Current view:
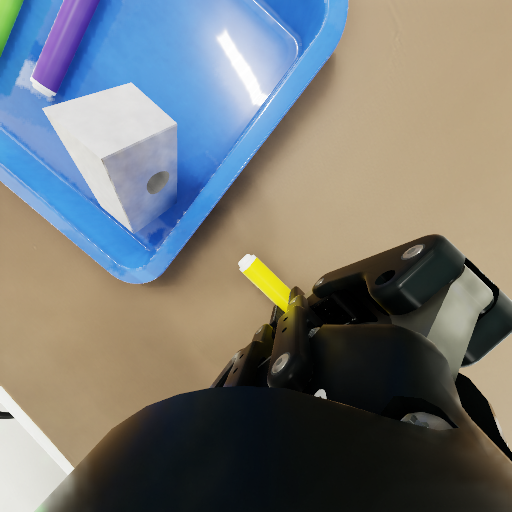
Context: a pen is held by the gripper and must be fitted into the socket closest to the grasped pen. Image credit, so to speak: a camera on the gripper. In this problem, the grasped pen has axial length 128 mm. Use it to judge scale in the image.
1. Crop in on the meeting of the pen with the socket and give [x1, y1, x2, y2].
[80, 130, 280, 330]
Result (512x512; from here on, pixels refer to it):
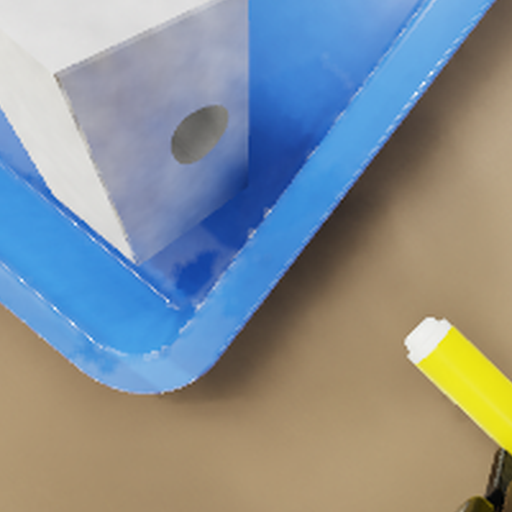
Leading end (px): x=415, y=329
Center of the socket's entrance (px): x=200, y=134
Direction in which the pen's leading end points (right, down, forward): [-0.72, -0.69, -0.11]
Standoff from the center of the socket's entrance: 78.8 mm
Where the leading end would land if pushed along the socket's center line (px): x=199, y=141
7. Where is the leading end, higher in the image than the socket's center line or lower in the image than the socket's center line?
Lower
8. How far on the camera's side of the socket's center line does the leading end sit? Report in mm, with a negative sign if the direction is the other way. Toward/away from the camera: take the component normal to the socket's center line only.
-1.7
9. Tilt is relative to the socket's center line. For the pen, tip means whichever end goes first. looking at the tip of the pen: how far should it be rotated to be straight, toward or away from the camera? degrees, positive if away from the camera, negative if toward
+3°
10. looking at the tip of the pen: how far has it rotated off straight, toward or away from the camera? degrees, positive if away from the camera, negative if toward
-3°
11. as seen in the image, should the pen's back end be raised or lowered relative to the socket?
it should be raised.
